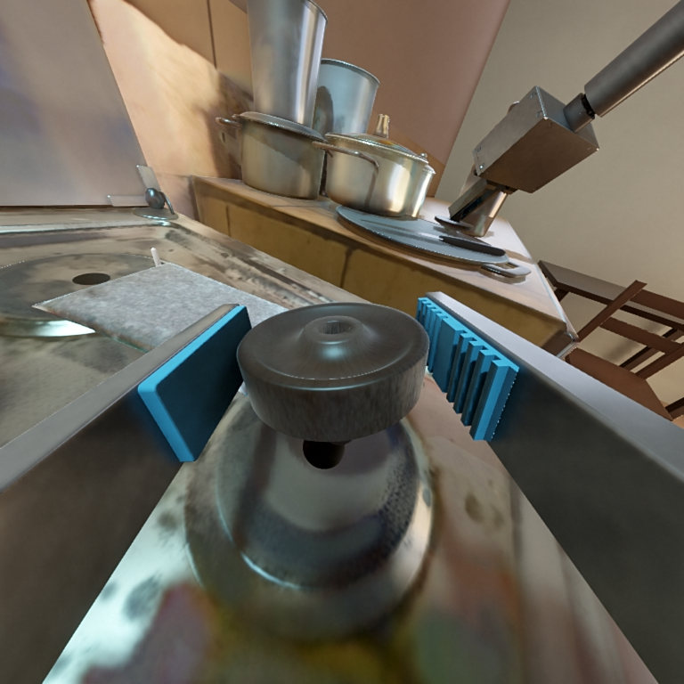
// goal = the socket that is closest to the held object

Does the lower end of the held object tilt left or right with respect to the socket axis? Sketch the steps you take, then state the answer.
Lower end at (340, 432)
50 mm back along its center line: (333, 336)
If it were straight, that would be at (371, 354)
The difference has a component of 43.1 px left
At about 2.94 px/mm, that's 43.1 / 2.94 = 14.7 mm
Its back end leans asin(14.7 / 50) = 17° that way, so its lower end points right
=> Right
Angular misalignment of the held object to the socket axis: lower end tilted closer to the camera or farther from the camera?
Closer
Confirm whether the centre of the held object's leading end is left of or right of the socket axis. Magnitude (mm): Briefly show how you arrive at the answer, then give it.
Lower end at (340, 432), socket at (324, 446)
Gap along the axis ≈ 14.3 mm
Pushed straight in, it lands at (334, 446)
Its miss has a component of 10.3 px right
Scale that way ≈ 2.01 px/mm
Offset = 10.3 / 2.01 = 5.1 mm
=> Right, 5.1 mm
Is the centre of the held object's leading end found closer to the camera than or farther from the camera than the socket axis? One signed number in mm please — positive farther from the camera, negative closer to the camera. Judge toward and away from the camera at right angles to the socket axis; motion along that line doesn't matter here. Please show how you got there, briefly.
Lower end at (340, 432), socket at (324, 446)
Gap along the axis ≈ 14.3 mm
Pushed straight in, it lands at (334, 446)
Its miss has a component of 3.7 px farther from the camera
Scale that way ≈ 1.96 px/mm
Offset = 3.7 / 1.96 = 1.9 mm
=> 1.9
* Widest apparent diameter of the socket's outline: 43 px
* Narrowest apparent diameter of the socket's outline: 42 px
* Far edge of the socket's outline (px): (331, 427)
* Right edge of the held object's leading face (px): (356, 435)
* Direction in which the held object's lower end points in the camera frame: [0.05, 0.88, 0.47]
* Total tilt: 18°
